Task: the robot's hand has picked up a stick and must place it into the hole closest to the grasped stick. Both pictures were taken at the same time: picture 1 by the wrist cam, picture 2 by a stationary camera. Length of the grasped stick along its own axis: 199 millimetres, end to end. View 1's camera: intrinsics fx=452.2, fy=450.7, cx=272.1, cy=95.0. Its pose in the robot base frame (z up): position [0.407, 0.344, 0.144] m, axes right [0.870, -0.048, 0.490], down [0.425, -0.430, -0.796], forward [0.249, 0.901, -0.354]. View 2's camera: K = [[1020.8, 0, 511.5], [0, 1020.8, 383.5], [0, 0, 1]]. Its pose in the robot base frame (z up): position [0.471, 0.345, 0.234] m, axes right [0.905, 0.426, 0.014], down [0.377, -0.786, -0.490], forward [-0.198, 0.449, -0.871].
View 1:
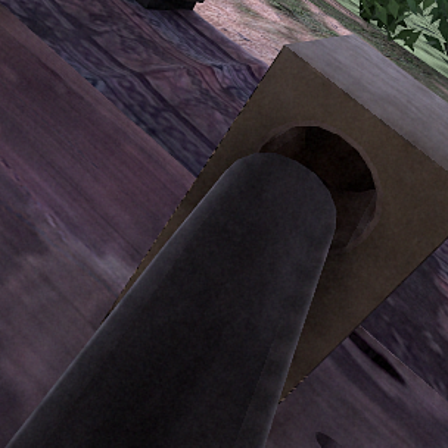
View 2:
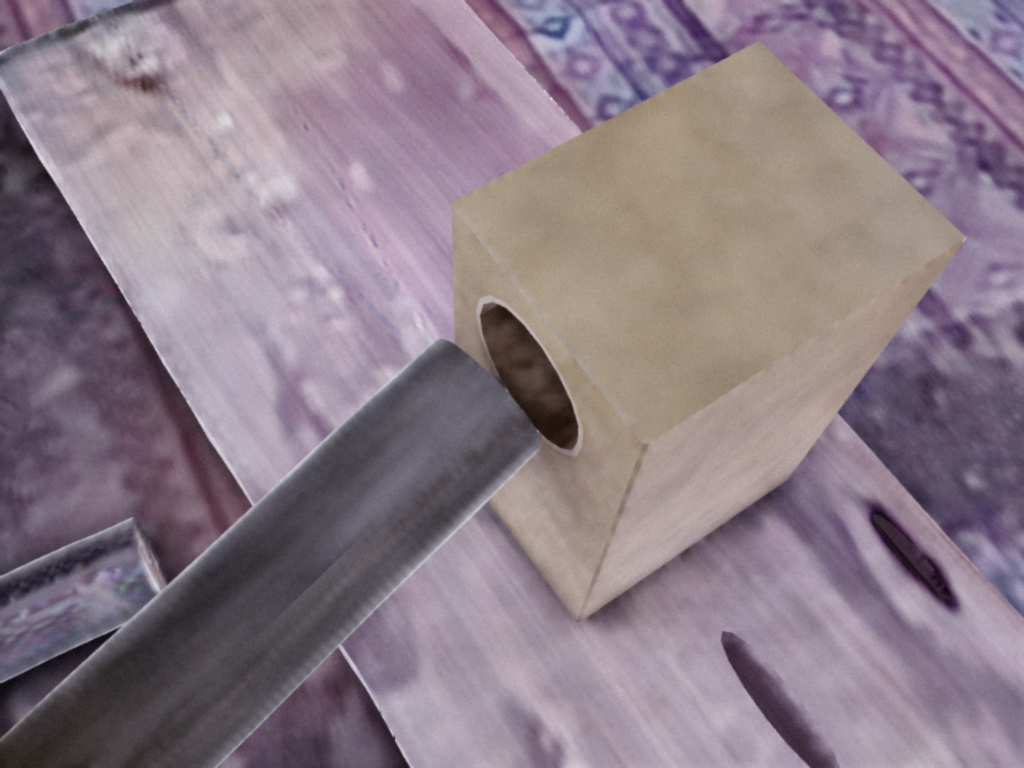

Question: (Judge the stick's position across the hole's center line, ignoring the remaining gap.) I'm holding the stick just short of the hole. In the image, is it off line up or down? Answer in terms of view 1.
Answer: down
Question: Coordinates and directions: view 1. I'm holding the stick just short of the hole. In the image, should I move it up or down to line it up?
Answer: up
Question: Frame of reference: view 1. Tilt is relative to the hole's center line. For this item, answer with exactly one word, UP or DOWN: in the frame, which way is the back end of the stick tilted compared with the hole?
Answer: DOWN
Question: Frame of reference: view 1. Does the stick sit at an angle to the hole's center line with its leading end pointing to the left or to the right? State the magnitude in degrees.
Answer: Left, 4°
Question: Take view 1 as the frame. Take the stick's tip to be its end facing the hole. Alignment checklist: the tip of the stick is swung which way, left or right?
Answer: left
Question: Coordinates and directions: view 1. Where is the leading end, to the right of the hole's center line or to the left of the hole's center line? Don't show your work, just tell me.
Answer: Left
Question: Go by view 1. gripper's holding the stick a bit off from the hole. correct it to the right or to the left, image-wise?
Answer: to the right
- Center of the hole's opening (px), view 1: x=311, y=189
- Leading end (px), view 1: x=275, y=206
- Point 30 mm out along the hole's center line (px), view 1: x=238, y=267
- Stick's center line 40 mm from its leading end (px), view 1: x=162, y=418
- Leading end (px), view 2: x=487, y=394
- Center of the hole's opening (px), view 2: x=527, y=376
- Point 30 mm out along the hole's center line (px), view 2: x=351, y=482
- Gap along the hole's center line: 0.5 cm
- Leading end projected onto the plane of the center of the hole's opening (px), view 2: x=515, y=378
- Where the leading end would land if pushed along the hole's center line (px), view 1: x=285, y=196
